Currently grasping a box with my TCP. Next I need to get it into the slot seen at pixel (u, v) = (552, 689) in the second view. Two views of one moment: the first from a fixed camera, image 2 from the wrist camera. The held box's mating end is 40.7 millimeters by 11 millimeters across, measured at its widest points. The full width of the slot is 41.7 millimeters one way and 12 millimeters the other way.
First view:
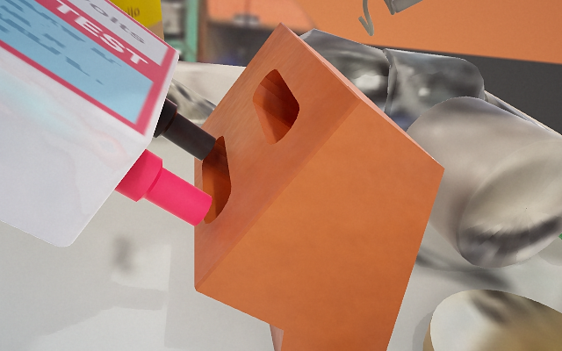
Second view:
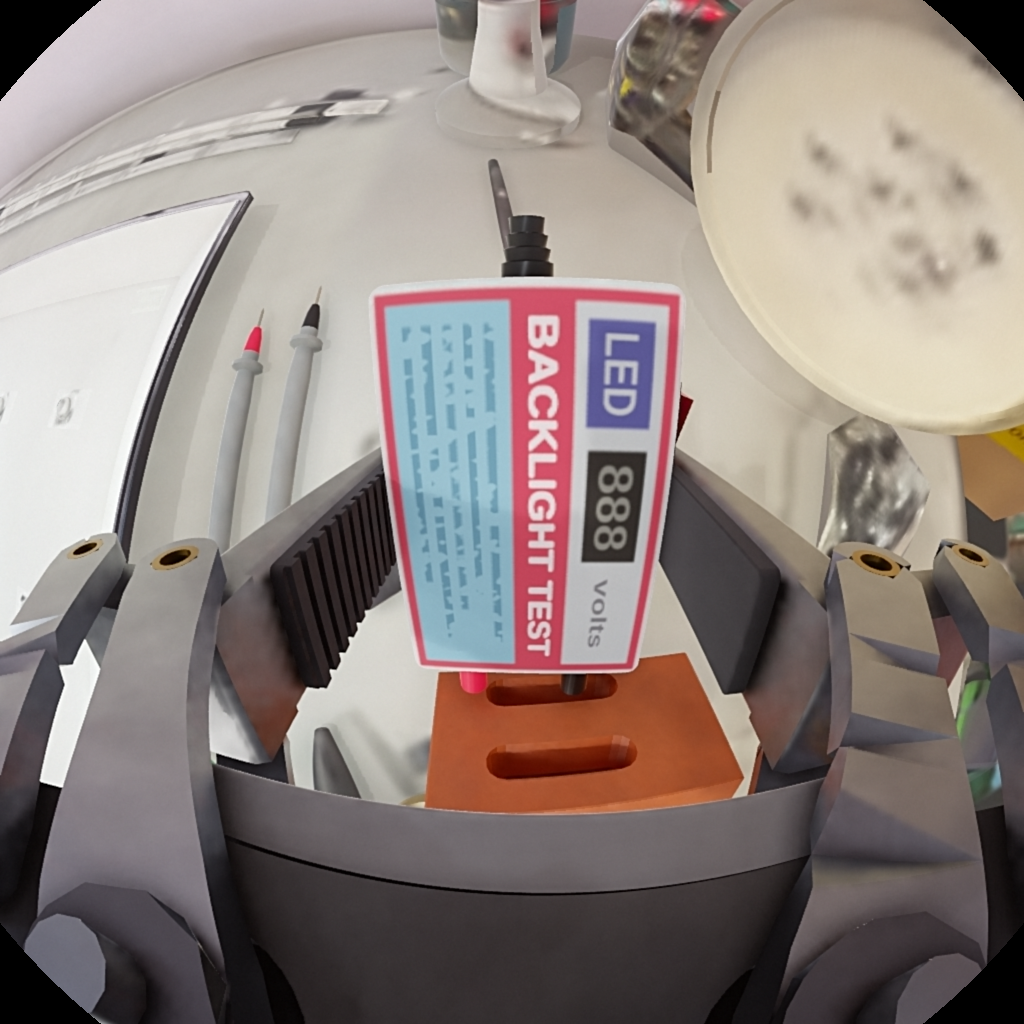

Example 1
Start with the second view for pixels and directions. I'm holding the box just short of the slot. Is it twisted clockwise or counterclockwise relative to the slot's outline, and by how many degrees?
Clockwise, 5 degrees.

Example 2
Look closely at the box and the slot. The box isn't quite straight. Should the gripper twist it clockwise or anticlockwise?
anticlockwise

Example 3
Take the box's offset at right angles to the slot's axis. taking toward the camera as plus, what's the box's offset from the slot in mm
+3 mm

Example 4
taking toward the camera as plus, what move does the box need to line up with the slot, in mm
-3 mm

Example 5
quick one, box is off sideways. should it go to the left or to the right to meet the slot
to the right
